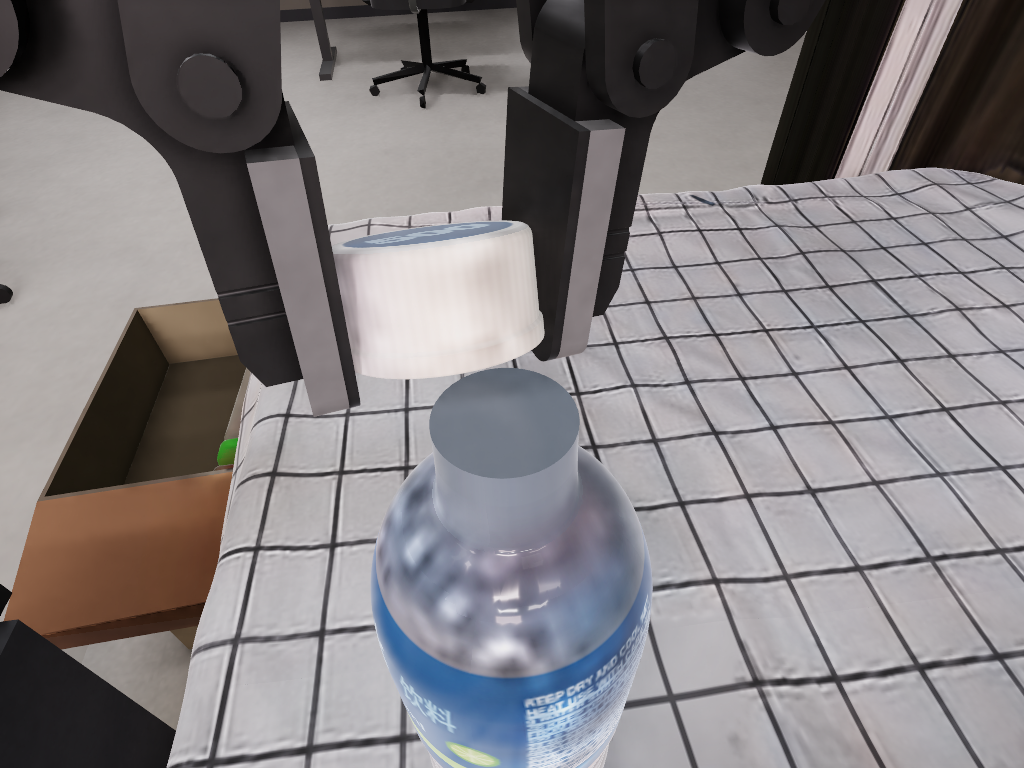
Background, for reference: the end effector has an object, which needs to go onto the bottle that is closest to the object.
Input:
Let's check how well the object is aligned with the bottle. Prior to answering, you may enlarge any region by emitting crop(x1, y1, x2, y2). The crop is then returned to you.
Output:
crop(240, 150, 640, 550)
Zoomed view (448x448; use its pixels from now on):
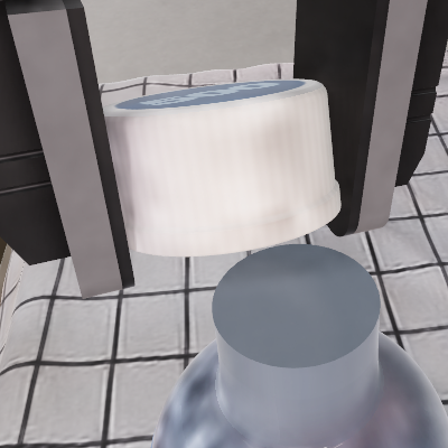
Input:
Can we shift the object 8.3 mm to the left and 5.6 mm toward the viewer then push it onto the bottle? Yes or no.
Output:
No. That move goes the wrong way. Swing the object's back end 3 degrees to the right and 23 degrees toward the viewer, pivoting on its leading end. Move the object 8.3 mm to the right and 5.6 mm toward the viewer. Then guide it straight on.
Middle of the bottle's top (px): [295, 300]
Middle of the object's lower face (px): [230, 217]
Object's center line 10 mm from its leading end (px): [219, 146]
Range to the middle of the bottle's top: 9.5 cm
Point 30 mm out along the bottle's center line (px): [287, 123]
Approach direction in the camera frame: [0.02, 0.72, 0.69]
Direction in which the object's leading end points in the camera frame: [0.11, 0.93, 0.35]
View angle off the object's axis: 74 degrees
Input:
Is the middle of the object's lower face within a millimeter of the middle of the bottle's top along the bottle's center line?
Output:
No
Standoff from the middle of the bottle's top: 12.3 mm
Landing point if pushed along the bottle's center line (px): [238, 278]
